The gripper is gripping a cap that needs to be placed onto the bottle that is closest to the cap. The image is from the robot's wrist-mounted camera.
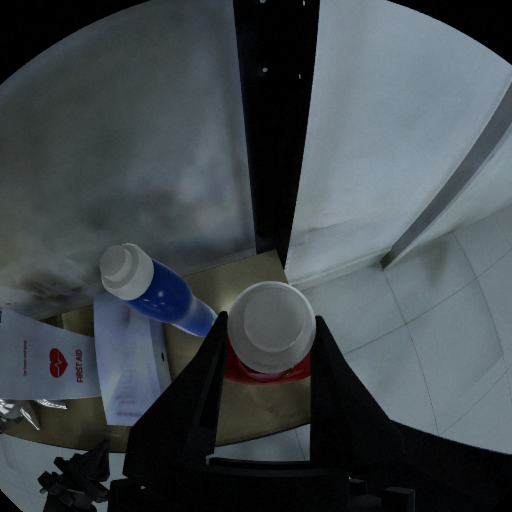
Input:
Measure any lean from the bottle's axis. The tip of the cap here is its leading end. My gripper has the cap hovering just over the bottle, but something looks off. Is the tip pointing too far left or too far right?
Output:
Too far left.
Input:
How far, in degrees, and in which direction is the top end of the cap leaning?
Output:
2° to the right
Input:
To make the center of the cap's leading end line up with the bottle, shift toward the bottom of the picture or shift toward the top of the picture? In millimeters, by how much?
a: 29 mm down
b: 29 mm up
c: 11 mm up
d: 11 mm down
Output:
d
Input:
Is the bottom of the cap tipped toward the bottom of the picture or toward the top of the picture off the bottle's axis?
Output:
Down
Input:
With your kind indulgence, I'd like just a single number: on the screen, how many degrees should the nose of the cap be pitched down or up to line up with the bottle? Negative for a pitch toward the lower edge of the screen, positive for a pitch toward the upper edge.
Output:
+4°
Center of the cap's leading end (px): [270, 331]
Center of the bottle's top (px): [265, 352]
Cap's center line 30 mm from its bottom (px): [273, 318]
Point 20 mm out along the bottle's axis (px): [265, 351]
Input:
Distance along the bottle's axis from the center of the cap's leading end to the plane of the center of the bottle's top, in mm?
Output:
Hard to tell when looking along the axis: probably 11 to 28 mm. A side view would settle it.
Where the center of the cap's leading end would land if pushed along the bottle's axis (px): [269, 335]
